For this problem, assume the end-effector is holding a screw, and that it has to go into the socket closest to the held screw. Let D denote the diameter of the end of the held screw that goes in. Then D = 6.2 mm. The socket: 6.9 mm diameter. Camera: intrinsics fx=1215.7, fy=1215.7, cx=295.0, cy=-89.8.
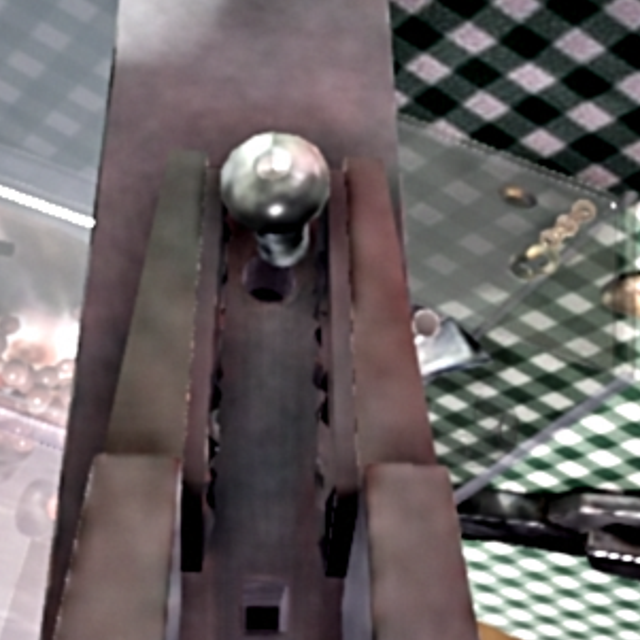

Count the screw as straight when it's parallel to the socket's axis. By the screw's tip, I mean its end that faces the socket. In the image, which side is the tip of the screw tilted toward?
Right

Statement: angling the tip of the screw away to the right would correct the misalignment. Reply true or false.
false

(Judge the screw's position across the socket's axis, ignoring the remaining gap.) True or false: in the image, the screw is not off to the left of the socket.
True

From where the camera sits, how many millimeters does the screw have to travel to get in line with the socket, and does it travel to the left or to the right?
0.9 mm, to the left

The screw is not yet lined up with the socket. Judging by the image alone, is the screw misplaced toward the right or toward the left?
Toward the right

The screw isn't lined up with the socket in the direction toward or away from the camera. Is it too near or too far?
Too near
